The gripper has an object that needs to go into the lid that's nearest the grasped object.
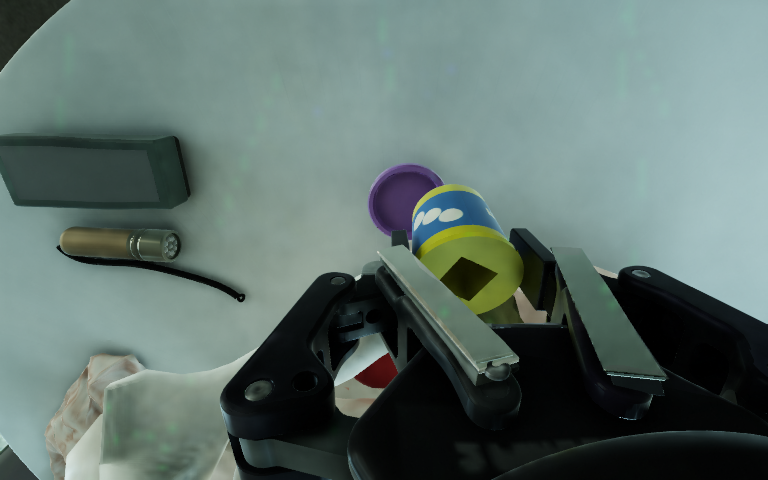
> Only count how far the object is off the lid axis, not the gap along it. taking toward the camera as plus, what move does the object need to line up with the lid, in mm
-5.7 mm
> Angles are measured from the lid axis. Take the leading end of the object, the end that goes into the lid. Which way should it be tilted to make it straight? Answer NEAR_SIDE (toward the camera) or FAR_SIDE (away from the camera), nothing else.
FAR_SIDE
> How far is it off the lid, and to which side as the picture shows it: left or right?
22.4 mm to the right
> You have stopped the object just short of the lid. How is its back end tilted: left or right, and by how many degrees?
Right, 2.1°
